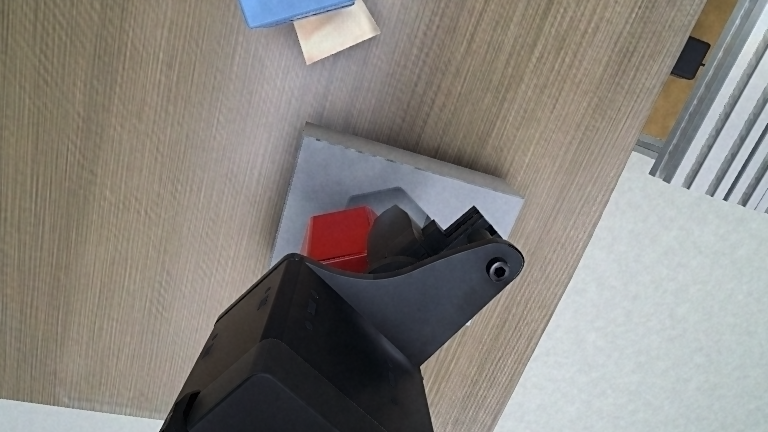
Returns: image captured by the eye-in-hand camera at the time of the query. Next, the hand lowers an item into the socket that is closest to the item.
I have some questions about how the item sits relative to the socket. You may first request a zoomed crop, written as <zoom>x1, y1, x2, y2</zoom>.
<zoom>200, 110, 490, 400</zoom>
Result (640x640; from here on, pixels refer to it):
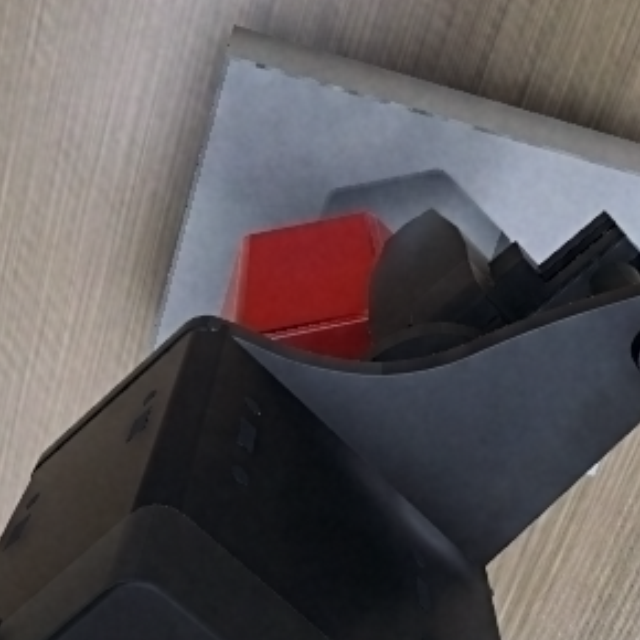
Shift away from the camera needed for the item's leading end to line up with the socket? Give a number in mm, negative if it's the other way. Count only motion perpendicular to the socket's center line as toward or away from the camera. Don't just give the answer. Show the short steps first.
Leading end at (331, 319), socket at (405, 268)
Gap along the axis ≈ 24.9 mm
Pushed straight in, it lands at (326, 265)
Its miss has a component of 17.0 px closer to the camera
Scale that way ≈ 4.45 px/mm
Offset = 17.0 / 4.45 = 3.8 mm
Answer: +3.8
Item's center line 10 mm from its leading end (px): (334, 345)
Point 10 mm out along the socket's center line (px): (410, 288)
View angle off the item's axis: 26°
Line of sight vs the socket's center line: 24°
